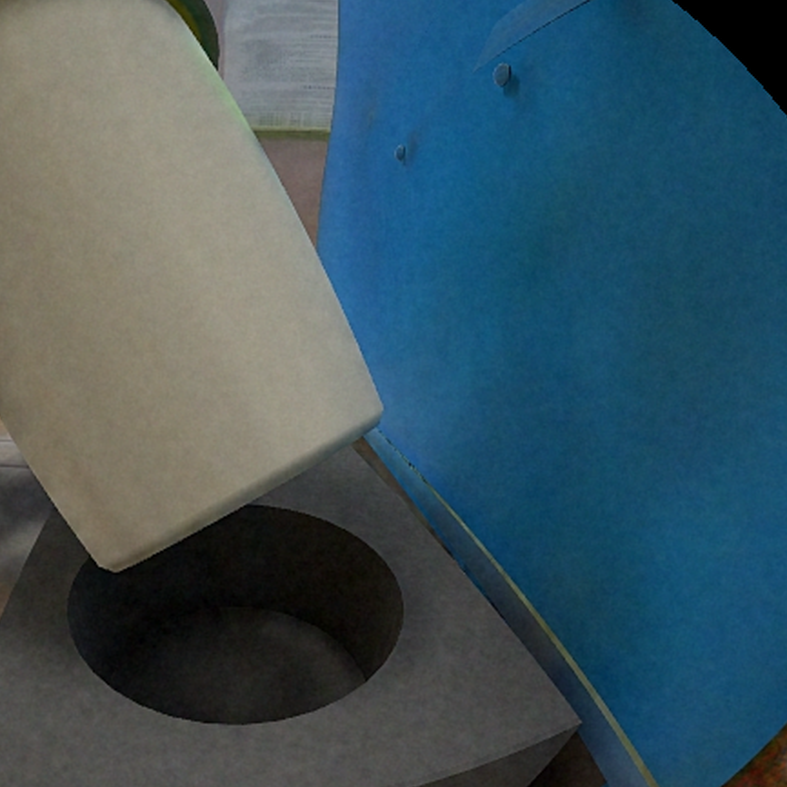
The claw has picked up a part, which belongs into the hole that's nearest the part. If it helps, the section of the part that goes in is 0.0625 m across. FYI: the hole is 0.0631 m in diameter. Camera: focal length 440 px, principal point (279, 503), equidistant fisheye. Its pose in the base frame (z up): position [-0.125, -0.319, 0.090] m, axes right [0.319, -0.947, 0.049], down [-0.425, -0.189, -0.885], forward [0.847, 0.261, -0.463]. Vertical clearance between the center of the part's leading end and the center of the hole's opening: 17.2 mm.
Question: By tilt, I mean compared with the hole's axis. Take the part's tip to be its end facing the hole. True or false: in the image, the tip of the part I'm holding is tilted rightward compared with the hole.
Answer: True
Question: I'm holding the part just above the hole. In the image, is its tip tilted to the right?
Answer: Yes
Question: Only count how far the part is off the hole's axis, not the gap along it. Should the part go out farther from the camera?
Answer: No
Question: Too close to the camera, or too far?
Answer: Too far.
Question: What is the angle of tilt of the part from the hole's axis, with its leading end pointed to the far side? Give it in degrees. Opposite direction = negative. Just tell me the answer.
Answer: -24.8
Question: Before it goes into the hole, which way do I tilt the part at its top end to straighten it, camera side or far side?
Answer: Camera side
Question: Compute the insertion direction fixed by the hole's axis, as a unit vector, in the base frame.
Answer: [0.00, 0.00, -1.00]
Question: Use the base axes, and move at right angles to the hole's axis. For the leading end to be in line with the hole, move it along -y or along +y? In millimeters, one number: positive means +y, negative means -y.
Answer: 1
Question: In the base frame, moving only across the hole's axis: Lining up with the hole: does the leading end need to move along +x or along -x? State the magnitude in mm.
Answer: -x, 3 mm
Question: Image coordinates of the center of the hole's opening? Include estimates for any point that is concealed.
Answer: (235, 582)
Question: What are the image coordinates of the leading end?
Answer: (245, 495)
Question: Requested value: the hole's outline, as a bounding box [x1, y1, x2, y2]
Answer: [67, 503, 403, 725]
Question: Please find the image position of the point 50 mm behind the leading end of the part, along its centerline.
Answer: (120, 265)
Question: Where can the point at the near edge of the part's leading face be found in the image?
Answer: (202, 529)
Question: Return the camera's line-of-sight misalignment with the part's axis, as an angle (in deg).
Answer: 88.0°
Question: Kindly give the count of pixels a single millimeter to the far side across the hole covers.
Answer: 3.3
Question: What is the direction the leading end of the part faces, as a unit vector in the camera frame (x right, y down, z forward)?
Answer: [0.48, 0.87, 0.09]
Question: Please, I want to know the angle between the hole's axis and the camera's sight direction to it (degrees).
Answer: 52.0°
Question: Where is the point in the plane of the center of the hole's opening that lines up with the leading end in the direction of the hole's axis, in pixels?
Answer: (245, 575)
